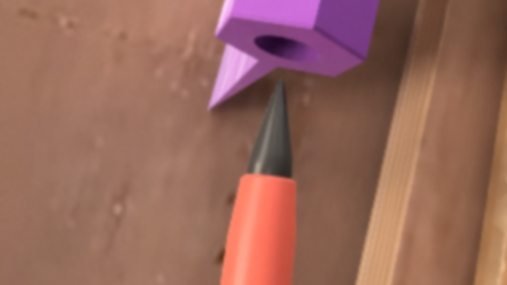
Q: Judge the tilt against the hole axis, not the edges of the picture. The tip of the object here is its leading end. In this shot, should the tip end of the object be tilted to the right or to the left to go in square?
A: It should be tilted to the right.

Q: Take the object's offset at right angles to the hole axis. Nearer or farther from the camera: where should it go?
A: farther

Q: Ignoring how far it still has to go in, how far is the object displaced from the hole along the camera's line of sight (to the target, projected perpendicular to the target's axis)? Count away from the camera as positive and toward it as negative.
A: -2.5 mm
